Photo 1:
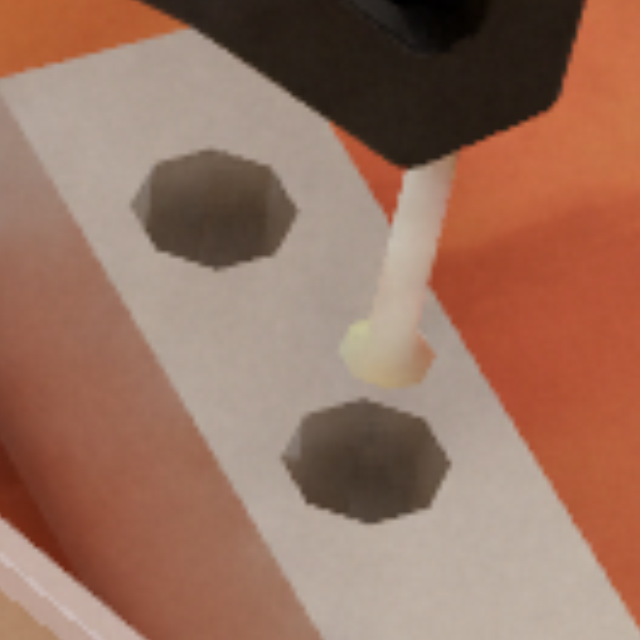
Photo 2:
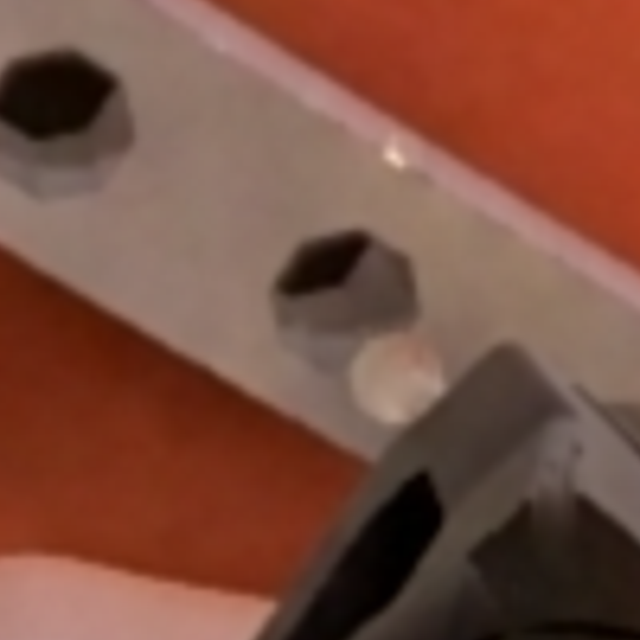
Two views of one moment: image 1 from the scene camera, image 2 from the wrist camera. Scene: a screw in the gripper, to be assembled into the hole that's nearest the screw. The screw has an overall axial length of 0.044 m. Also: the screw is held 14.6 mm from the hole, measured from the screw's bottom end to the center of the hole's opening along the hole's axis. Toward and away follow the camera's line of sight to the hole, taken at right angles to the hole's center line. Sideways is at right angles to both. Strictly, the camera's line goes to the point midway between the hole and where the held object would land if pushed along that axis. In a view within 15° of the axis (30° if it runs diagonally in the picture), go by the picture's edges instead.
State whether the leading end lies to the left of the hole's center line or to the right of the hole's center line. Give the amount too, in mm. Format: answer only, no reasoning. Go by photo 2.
0 mm
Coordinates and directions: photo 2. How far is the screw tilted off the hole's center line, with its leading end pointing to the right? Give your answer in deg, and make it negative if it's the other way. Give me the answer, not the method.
-5
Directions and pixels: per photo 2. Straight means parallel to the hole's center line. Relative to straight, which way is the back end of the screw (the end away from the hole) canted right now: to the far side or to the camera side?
Camera side
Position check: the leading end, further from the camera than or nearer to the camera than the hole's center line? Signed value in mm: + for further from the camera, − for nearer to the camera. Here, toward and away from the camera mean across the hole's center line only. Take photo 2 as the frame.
3
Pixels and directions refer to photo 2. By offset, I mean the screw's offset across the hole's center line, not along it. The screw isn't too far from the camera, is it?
Yes, it is.
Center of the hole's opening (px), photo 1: [366, 461]
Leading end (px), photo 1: [383, 364]
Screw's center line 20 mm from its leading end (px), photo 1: [427, 183]
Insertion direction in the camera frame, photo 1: [-0.08, 0.67, 0.74]
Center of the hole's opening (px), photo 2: [345, 302]
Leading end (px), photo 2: [392, 374]
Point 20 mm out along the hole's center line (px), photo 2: [387, 372]
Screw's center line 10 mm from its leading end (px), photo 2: [419, 398]
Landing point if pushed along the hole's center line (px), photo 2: [361, 323]
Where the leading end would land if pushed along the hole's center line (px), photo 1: [368, 484]
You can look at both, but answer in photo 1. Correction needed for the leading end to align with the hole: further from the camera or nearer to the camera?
Further
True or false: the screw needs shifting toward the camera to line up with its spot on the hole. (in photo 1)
False
